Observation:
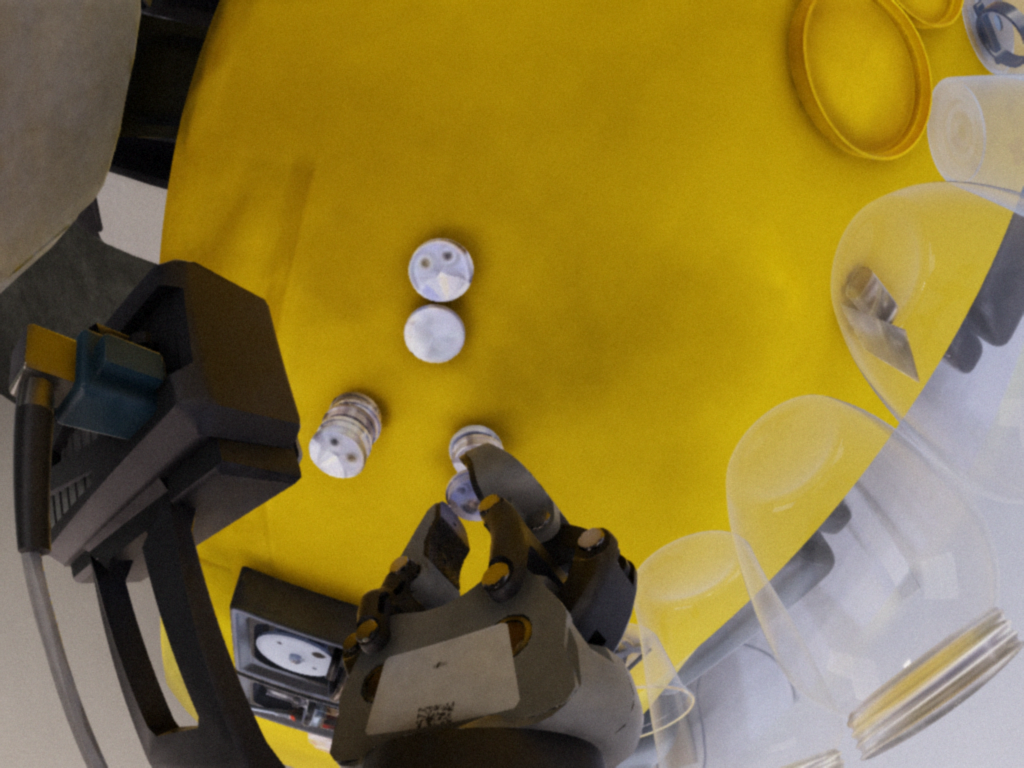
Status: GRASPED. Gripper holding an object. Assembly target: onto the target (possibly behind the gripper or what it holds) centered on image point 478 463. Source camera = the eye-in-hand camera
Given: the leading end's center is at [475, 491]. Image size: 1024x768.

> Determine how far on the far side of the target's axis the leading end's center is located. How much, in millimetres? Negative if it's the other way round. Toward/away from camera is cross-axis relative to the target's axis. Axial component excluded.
-2
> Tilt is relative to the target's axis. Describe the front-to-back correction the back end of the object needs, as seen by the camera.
Leaning away from the camera
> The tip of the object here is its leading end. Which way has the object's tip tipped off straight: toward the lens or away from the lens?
Away from the lens, by 5°.
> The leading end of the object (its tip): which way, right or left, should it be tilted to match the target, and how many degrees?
Right, 4°
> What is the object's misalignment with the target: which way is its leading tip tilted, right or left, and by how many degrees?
Left, 4 degrees
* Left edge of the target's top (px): [453, 462]
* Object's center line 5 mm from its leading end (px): [476, 498]
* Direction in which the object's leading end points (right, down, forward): [-0.10, -0.41, 0.91]
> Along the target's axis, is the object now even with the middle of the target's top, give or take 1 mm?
No
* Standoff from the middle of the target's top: 21 mm
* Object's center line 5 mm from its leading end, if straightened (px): [475, 499]
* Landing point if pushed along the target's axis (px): [477, 460]
